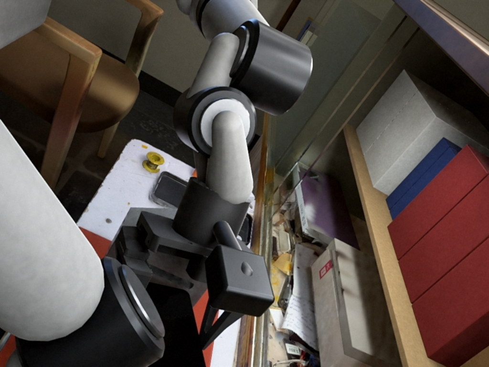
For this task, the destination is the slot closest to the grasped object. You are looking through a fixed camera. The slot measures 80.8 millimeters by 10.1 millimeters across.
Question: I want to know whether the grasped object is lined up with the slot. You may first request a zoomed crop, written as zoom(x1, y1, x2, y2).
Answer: zoom(40, 167, 240, 367)
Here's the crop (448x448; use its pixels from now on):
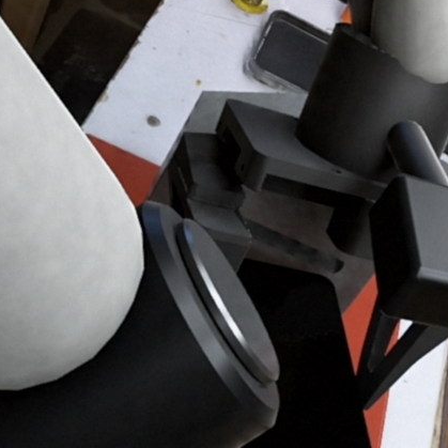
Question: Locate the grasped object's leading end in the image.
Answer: (254, 264)
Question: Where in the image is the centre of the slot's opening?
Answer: (264, 235)
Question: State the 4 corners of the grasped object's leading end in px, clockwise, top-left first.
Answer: (181, 241), (327, 274), (321, 285), (175, 253)
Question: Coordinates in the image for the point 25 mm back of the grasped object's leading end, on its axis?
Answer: (259, 304)
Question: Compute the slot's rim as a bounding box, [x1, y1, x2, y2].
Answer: [180, 192, 346, 275]
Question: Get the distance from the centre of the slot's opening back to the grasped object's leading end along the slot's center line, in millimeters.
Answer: 17.5 mm
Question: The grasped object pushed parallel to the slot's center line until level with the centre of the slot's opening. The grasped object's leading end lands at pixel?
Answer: (262, 237)
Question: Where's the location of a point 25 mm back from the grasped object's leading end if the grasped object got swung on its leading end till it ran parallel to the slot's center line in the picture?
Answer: (241, 305)
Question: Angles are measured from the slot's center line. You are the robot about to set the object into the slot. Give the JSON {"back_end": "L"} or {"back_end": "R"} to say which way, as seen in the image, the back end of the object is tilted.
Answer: {"back_end": "R"}
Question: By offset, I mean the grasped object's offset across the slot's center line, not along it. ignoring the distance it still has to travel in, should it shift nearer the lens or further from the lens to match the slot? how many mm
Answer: nearer the lens, 1.8 mm
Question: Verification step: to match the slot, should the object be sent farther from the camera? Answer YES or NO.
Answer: NO
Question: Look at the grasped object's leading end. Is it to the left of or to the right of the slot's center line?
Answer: left
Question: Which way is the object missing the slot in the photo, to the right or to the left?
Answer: It's missing it to the left.
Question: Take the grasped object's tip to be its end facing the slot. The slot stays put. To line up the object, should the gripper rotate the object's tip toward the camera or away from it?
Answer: Rotate the tip 6° toward the camera.
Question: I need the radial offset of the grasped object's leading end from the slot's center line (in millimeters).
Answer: 2.0 mm
